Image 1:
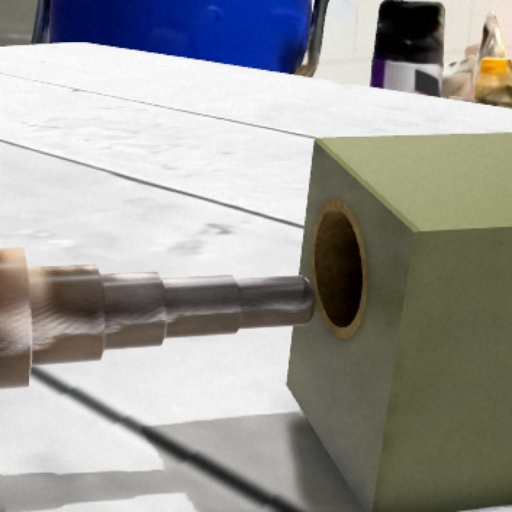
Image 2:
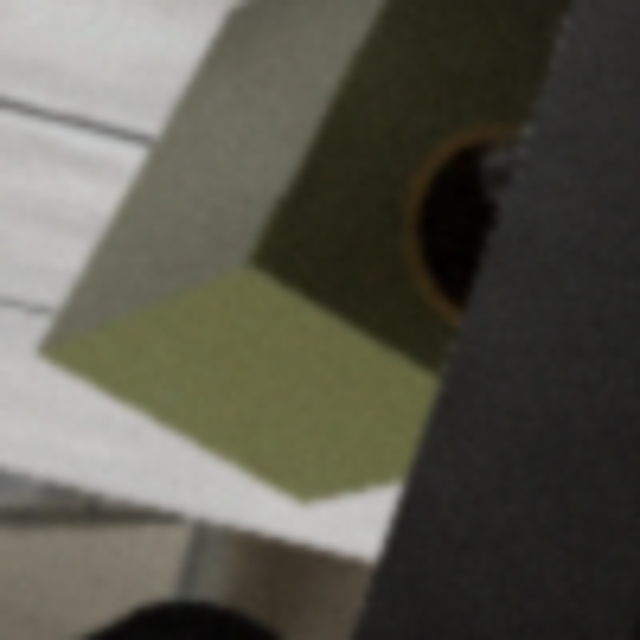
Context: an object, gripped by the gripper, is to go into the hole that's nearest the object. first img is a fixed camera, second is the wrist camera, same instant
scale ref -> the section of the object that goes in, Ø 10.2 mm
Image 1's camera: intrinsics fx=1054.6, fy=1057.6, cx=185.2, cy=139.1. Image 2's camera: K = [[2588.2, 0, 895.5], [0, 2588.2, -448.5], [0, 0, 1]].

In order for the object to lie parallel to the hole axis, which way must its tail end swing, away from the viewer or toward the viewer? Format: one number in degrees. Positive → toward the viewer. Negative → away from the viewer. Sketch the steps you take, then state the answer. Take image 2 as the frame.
If it were straight, the object would be seen about 29° from end-on
It's seen about 32° from end-on
Its tail end leans 32 - 29 = 3° away from the viewer, so its leading end points toward the viewer
Final answer: 3

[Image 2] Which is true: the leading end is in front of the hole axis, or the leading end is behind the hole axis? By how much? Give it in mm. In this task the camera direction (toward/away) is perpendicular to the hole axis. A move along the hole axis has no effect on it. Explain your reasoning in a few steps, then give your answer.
Image 2: leading end at (508, 174), hole at (500, 230)
Image 1: leading end at (308, 299), hole at (337, 268)
Let g be the gap along the axis, d the offset away from image 2's camera, and s the offset downward in image 2
s ≈ -3.8 mm
In image 2 it looks 1.8 mm out along the axis: 0.48 g + 0.88 d + 0.02 s = 1.8
In image 1 it looks 3.6 mm out along the axis: 0.92 g + 0.37 d + 0.14 s = 3.6
Solving: g = 4.7 mm, d = -0.4 mm
Final answer: 0.4 mm in front

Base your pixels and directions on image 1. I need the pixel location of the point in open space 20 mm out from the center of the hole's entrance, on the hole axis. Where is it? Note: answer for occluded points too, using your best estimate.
(174, 278)

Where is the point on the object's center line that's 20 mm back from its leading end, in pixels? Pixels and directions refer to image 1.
(138, 309)

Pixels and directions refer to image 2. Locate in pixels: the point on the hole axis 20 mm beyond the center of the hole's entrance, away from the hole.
(627, 184)

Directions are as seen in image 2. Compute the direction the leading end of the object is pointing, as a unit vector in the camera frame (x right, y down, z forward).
[-0.62, 0.34, 0.71]

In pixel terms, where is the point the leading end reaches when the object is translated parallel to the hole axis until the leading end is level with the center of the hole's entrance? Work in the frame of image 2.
(481, 185)

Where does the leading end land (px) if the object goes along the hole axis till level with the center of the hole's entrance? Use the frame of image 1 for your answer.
(345, 297)

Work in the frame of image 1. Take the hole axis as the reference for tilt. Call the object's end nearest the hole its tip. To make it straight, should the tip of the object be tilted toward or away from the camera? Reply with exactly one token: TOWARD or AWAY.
AWAY
